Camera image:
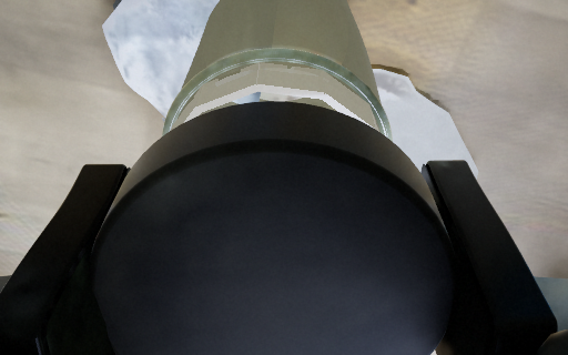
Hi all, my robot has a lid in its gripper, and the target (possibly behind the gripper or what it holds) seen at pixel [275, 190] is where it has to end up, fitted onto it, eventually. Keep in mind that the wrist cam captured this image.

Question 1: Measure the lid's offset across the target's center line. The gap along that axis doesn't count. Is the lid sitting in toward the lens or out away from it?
in
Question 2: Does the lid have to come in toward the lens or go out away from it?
out
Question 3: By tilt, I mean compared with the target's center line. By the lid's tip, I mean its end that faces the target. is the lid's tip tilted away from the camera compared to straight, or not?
yes
